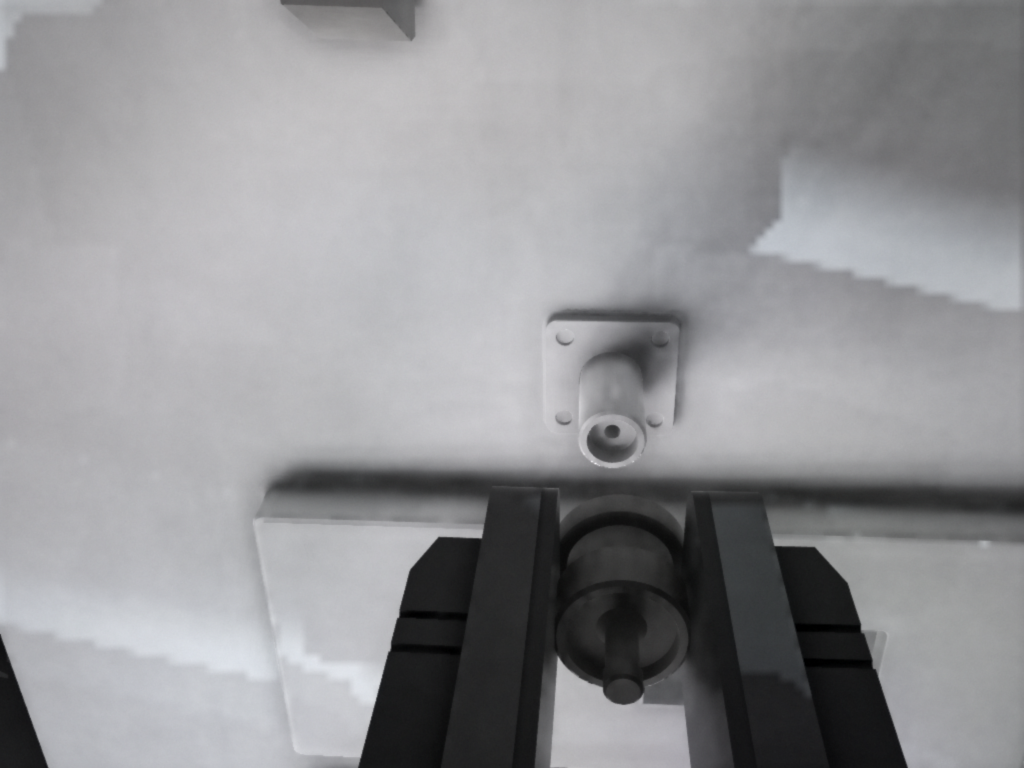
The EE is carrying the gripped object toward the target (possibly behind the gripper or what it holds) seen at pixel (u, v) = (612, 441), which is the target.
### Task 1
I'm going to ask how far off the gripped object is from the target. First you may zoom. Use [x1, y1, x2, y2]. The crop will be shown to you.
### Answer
[390, 248, 910, 768]
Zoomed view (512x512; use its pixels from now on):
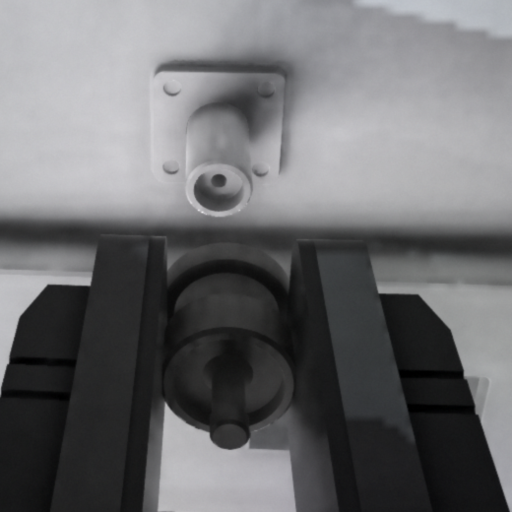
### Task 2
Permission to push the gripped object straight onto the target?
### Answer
No. Swing the gripped object's back end 4° further from the camera, pivoting on its leading end. Move the gripped object 4 mm nearer to the camera. Then slide it straight on.
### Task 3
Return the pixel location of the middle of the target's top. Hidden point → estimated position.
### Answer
(218, 190)
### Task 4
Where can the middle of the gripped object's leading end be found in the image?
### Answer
(225, 296)
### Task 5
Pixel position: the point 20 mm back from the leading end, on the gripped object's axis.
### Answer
(229, 420)
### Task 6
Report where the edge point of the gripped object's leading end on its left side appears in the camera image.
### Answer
(159, 296)
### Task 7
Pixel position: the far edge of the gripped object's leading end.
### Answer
(227, 349)
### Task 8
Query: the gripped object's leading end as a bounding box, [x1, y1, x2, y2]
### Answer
[160, 240, 292, 348]
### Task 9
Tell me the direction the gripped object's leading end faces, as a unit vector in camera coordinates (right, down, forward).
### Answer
[0.08, -0.44, 0.89]
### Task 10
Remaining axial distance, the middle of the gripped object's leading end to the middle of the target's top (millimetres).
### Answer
15 mm
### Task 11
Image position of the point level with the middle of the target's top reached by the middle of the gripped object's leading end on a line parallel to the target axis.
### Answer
(223, 219)
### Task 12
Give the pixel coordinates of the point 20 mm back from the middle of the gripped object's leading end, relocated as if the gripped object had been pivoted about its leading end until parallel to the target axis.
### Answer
(229, 431)
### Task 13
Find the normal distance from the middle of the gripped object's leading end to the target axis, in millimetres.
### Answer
4 mm
